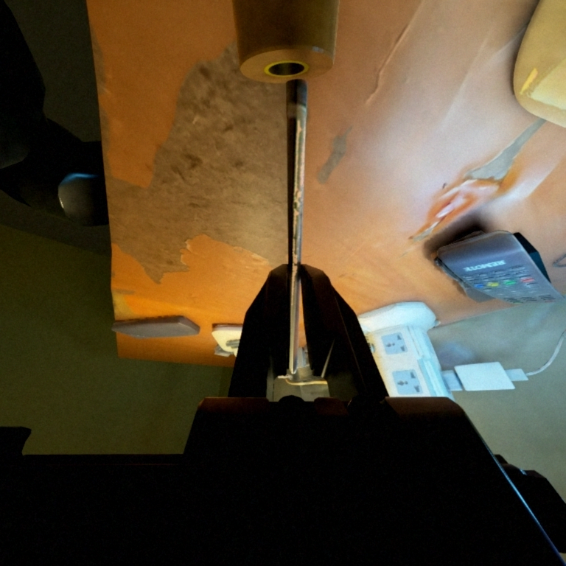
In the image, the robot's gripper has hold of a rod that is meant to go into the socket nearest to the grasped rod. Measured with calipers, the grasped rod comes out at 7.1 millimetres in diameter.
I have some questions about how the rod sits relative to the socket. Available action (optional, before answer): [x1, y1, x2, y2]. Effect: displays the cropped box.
[210, 40, 380, 210]
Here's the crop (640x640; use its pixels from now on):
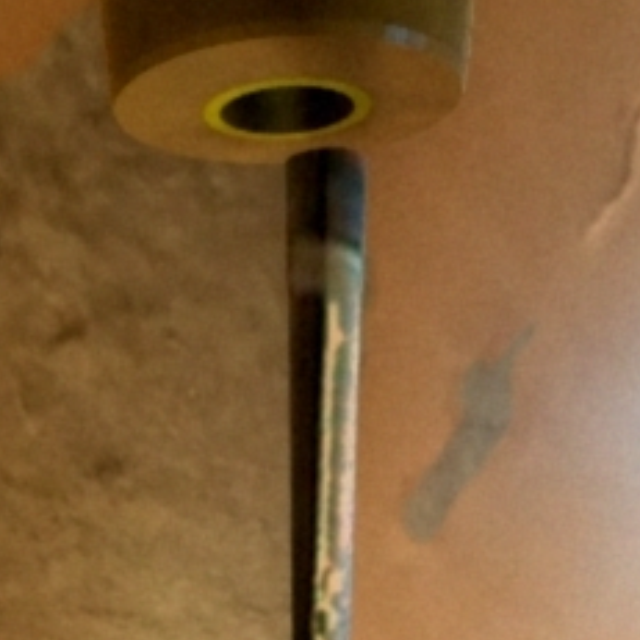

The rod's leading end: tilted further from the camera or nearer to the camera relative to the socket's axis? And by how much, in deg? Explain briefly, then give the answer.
Leading end at (325, 162)
30 mm back along its center line: (321, 552)
If it were straight, that would be at (323, 550)
The difference has a component of 1.8 px nearer to the camera
At about 1.49 px/mm, that's 1.8 / 1.49 = 1.2 mm
Its back end leans asin(1.2 / 30) = 2° that way, so its leading end points further from the camera
Answer: further, 2°

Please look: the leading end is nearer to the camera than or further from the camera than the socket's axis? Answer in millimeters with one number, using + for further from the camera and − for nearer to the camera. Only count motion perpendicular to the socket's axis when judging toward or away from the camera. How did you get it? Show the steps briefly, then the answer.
Leading end at (325, 162), socket at (287, 111)
Gap along the axis ≈ 2.4 mm
Pushed straight in, it lands at (326, 120)
Its miss has a component of 11.0 px further from the camera
Scale that way ≈ 4.19 px/mm
Offset = 11.0 / 4.19 = 2.6 mm
Answer: 2.6

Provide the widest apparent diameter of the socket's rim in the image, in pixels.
137 px

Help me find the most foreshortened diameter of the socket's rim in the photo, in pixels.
48 px

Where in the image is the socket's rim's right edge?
(355, 107)

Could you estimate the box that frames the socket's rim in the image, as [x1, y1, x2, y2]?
[219, 85, 355, 134]

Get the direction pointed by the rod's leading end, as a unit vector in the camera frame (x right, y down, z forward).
[-0.03, -0.82, -0.56]

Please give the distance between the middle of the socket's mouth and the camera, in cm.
8.6 cm

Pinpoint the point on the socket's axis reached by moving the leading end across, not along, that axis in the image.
(287, 155)
